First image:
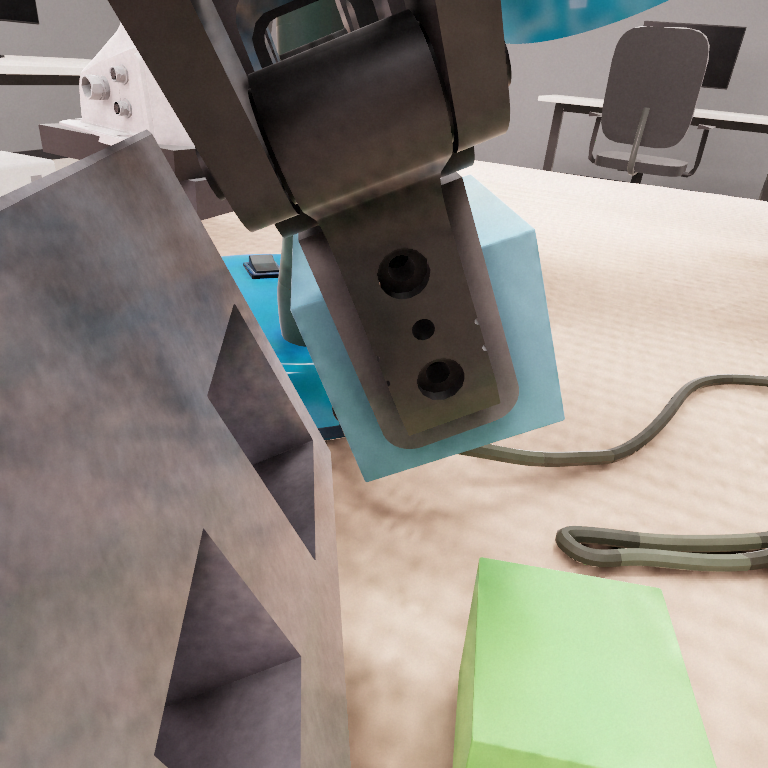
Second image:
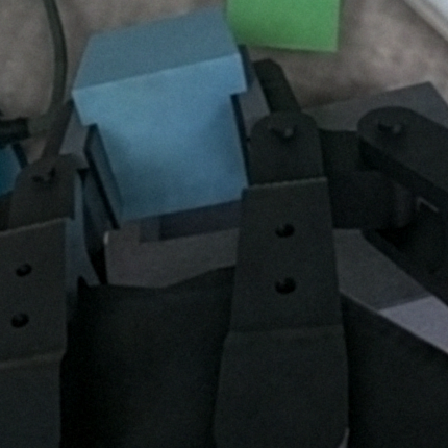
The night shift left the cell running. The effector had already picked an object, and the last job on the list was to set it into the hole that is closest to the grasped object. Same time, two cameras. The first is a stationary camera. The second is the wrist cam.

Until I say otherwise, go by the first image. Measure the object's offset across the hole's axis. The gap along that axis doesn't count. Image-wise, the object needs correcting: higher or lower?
Lower
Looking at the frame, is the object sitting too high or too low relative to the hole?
Too high
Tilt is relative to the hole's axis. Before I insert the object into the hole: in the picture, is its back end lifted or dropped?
Dropped
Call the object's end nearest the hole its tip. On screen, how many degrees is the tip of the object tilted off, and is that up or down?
4.2°, up
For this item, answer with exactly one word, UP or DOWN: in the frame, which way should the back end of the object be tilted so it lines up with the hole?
UP
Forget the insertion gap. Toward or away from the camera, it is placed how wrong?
Too much toward the camera
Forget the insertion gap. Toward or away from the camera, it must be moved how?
Away from the camera
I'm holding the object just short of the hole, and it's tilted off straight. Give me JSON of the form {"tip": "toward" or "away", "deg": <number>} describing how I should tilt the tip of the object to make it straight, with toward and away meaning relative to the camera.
{"tip": "away", "deg": 1.5}
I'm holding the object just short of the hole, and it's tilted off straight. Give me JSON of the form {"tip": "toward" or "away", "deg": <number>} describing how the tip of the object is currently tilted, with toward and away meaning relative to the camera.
{"tip": "toward", "deg": 1.5}
